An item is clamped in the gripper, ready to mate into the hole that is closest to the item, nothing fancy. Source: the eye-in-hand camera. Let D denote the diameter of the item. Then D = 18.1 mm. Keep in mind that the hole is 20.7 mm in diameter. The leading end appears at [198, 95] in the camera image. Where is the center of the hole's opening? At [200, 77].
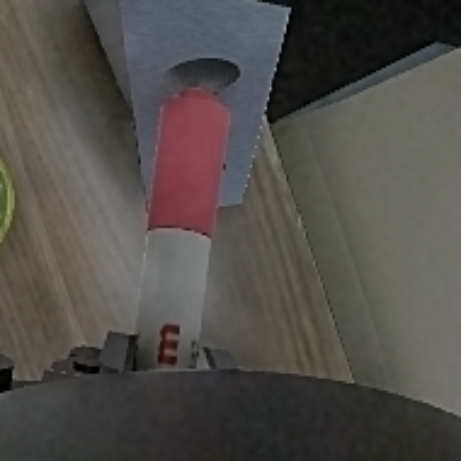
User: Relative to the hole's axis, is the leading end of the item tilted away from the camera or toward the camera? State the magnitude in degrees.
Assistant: away, 1°
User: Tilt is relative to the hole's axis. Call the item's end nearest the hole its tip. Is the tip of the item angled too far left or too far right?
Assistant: Too far right
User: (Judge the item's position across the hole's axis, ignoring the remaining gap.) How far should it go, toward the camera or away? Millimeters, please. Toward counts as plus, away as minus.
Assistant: +4 mm
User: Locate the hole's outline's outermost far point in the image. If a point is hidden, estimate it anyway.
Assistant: [202, 94]
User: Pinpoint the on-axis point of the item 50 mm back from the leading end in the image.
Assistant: [173, 282]
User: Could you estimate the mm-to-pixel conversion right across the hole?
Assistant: 3.9
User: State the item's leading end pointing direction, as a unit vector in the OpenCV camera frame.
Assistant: [0.11, -0.93, 0.34]
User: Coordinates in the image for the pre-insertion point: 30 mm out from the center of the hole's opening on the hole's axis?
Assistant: [216, 186]
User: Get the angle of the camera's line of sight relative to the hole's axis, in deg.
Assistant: 63°
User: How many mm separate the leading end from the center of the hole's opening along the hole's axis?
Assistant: 3 mm
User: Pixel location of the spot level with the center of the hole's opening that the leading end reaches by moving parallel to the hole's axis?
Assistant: [196, 85]
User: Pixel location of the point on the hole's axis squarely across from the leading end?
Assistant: [202, 88]
